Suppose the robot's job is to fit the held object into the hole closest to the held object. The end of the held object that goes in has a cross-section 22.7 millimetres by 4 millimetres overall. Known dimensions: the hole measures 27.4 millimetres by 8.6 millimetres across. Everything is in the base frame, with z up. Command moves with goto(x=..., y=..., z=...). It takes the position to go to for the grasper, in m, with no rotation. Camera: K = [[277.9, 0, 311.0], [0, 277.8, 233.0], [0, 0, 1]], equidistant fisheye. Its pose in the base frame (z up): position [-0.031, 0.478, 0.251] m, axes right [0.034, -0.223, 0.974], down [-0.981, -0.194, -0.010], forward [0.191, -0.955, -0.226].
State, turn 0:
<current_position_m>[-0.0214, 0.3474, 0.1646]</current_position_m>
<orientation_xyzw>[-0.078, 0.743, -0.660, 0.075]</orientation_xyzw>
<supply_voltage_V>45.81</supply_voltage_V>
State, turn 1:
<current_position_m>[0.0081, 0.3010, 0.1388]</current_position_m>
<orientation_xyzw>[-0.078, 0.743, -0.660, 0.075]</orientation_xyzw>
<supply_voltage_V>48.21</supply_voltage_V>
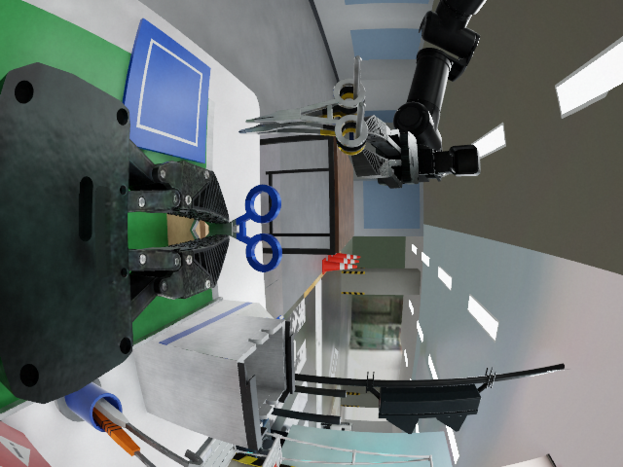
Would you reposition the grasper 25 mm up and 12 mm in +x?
goto(x=0.0201, y=0.3010, z=0.1638)
